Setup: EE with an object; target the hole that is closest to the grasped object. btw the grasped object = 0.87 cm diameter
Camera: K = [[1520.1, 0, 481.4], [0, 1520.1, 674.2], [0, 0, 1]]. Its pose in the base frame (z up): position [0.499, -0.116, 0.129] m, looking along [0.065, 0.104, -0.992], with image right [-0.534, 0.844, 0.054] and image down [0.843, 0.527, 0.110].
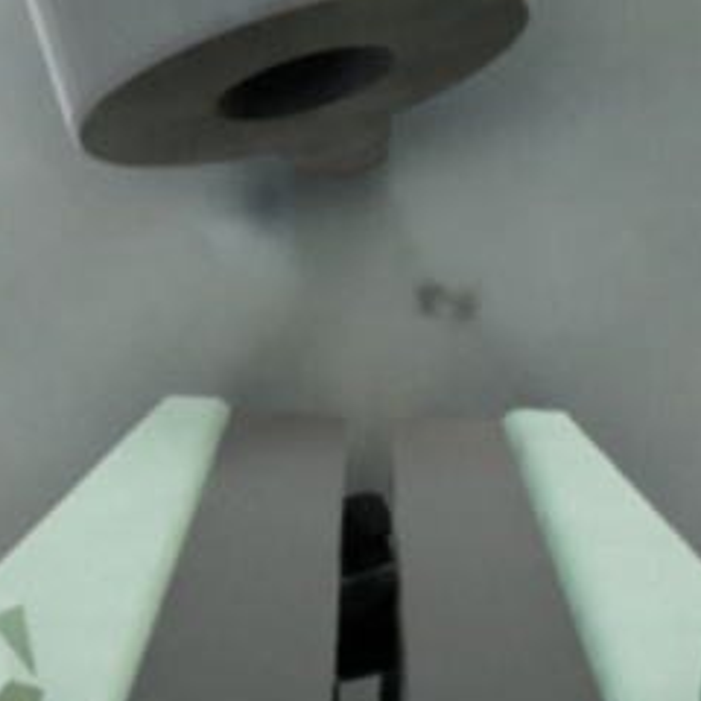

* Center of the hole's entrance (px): [306, 84]
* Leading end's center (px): [343, 498]
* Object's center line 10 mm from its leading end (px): [389, 643]
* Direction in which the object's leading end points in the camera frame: [-0.30, -0.95, -0.09]

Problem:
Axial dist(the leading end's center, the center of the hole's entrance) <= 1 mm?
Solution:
No
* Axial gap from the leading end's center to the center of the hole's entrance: 25.2 mm
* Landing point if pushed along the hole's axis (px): [225, 116]

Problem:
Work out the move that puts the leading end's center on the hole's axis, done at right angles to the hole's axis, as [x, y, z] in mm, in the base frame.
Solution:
[-4.1, 3.6, 1.7]

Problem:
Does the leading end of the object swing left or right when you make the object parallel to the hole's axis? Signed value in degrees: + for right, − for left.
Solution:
+1

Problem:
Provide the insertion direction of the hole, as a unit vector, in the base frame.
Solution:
[-0.66, -0.75, 0.00]

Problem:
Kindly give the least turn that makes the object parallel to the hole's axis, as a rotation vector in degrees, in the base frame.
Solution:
[-1, 1, -1]

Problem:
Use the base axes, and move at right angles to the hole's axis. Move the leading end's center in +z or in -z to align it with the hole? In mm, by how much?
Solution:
1.7 mm +z

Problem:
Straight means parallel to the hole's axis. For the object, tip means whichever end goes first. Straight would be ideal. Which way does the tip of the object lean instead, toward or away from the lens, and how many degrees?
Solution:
Away from the lens, 2°

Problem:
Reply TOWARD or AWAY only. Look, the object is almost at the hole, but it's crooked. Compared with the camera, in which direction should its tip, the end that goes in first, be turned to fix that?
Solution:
TOWARD
